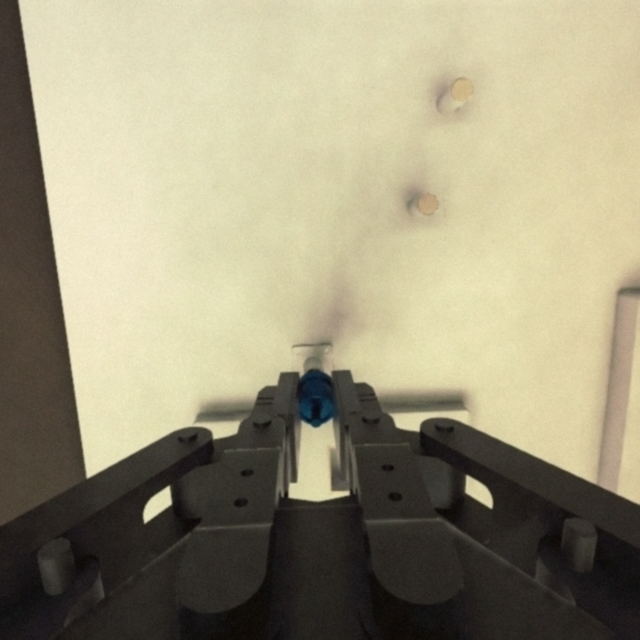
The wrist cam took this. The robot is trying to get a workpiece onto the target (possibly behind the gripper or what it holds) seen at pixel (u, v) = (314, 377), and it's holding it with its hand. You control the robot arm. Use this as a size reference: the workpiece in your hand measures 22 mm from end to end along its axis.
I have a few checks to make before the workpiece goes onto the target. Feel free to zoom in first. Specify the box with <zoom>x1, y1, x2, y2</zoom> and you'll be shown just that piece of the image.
<zoom>270, 340, 370, 440</zoom>
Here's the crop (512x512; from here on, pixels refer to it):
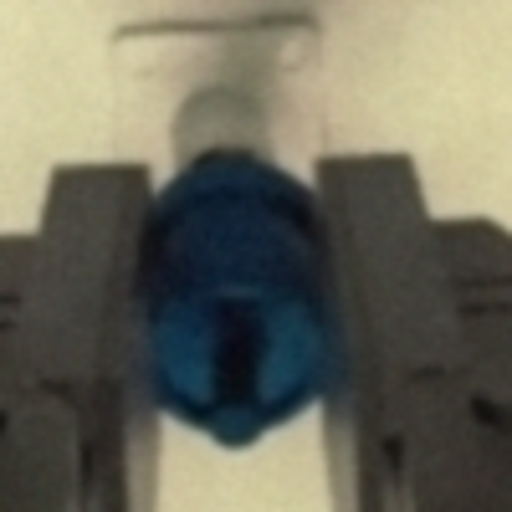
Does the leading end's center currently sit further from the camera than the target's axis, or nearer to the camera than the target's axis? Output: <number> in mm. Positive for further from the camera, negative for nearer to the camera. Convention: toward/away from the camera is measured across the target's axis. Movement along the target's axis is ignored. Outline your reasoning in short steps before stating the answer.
Leading end at [235, 232], target at [229, 194]
Gap along the axis ≈ 3.1 mm
Pushed straight on, it lands at [234, 218]
Its miss has a component of 24.8 px further from the camera
Scale that way ≈ 12.61 px/mm
Offset = 24.8 / 12.61 = 2.0 mm
Answer: 2.0
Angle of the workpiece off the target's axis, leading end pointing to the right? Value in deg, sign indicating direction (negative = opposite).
3
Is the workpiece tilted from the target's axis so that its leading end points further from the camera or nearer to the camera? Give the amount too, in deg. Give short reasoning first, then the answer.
If it were straight, the workpiece would be seen about 20° from end-on
It's seen about 36° from end-on
Its back end leans 36 - 20 = 16° further from the camera, so its leading end points nearer to the camera
Answer: Nearer, 16°
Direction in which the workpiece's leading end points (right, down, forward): [-0.02, -0.46, 0.89]
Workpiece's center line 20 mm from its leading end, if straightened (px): [246, 336]
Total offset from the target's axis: 2.0 mm
